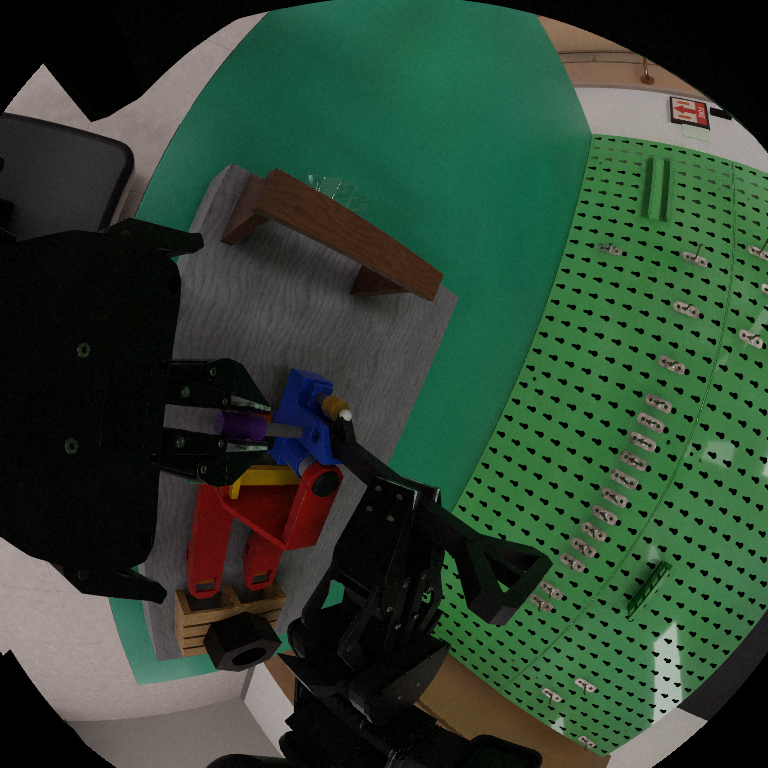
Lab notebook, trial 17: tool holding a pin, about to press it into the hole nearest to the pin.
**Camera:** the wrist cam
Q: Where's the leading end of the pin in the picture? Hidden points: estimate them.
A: (300, 432)
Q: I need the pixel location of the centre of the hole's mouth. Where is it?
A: (314, 435)
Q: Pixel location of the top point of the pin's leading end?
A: (300, 426)
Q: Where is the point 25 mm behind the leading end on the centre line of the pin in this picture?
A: (268, 429)
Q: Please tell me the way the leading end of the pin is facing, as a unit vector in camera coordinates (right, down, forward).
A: [0.61, 0.17, 0.77]
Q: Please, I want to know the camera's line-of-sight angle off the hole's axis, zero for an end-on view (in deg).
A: 55°
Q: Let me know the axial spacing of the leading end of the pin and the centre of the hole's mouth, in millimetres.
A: 5 mm
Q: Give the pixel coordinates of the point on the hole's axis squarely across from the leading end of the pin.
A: (309, 435)
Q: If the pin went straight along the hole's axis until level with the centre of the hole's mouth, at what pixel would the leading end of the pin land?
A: (306, 432)
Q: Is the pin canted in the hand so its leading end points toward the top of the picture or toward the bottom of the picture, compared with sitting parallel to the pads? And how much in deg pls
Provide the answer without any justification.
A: 0°
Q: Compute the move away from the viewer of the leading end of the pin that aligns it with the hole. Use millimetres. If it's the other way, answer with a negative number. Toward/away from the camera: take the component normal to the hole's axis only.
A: -10
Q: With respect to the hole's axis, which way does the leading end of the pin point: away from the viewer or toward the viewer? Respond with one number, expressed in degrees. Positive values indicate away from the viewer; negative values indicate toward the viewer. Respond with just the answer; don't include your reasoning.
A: 5
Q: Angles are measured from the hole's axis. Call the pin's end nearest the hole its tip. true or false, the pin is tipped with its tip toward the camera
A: false
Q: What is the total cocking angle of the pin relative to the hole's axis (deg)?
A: 5°
